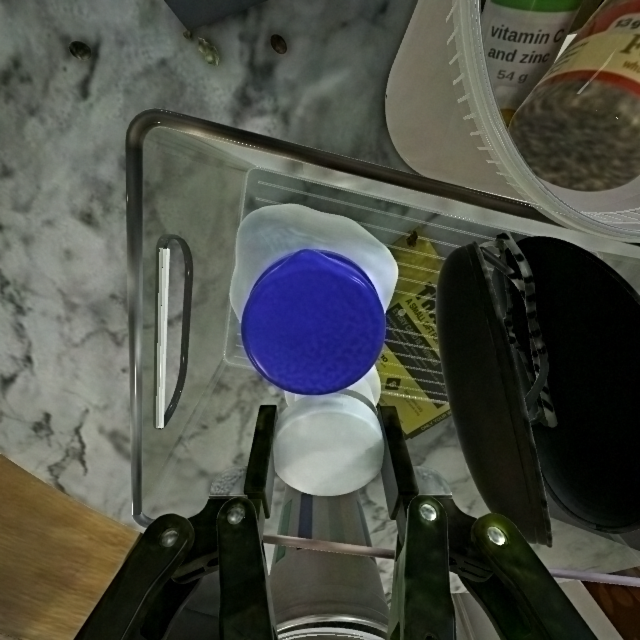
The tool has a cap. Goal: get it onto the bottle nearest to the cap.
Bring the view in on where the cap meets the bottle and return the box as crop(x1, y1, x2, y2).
crop(210, 310, 430, 530)
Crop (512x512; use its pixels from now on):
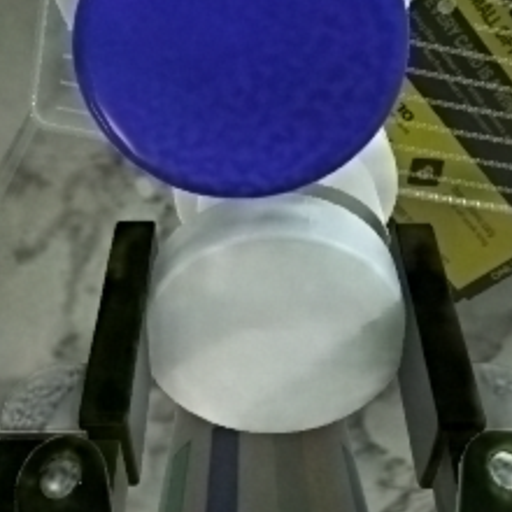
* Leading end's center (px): (273, 294)
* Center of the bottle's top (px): (292, 265)
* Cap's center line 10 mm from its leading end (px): (275, 336)
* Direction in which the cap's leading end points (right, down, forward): [-0.01, -0.40, 0.92]
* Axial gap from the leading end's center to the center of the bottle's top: 11 mm
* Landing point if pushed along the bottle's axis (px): (270, 252)
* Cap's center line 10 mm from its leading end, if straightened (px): (275, 336)

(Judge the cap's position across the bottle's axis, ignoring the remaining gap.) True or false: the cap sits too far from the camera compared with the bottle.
False

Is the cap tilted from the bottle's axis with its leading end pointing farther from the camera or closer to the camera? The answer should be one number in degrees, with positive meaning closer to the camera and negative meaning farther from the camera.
0
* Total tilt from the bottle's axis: 1°
